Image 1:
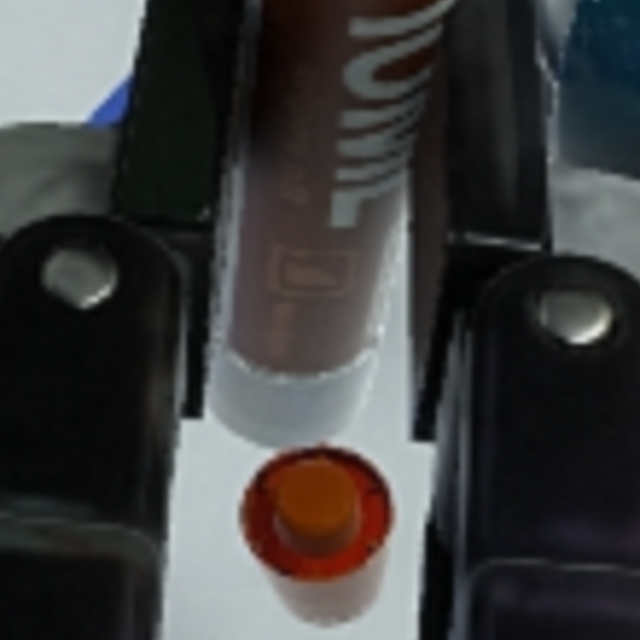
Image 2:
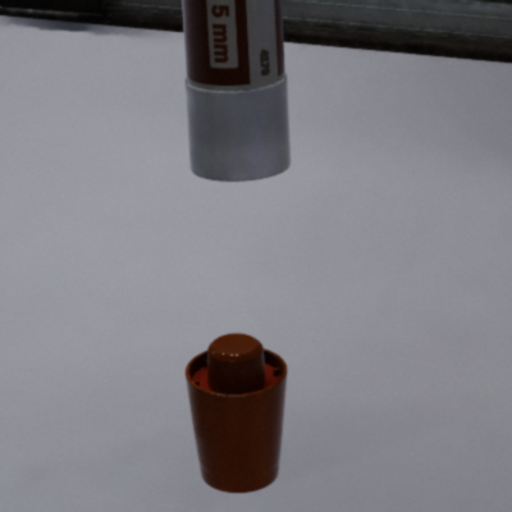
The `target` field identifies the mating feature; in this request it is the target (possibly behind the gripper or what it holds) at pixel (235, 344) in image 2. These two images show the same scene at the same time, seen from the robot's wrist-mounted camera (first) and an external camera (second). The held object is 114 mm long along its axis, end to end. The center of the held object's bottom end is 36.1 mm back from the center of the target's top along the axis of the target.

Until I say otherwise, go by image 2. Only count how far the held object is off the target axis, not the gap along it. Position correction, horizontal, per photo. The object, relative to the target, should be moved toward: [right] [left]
Left

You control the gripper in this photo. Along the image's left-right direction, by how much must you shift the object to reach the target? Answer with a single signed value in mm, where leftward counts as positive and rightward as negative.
+2.1 mm

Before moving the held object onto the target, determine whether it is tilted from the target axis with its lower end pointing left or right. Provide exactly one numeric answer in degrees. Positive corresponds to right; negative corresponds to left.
1

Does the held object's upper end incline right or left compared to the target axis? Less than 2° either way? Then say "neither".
neither

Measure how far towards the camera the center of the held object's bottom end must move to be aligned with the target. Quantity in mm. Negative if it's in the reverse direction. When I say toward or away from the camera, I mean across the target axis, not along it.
0.2

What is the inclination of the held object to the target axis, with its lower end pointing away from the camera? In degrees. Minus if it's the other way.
-9

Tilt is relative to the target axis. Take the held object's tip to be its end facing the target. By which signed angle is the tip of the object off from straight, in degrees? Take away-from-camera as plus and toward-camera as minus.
-9°
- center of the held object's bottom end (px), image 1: (284, 373)
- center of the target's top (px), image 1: (313, 494)
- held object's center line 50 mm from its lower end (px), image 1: (326, 106)
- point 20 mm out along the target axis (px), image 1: (300, 422)
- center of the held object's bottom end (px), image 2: (240, 166)
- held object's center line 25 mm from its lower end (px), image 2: (233, 30)
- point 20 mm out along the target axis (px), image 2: (231, 247)
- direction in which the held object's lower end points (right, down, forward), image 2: [0.06, 0.93, 0.36]
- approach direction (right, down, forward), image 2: [0.04, 0.86, 0.50]
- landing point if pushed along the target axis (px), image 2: (246, 343)
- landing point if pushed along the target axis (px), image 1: (310, 509)

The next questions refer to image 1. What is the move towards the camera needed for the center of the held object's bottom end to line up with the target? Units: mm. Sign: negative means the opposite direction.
-2.0
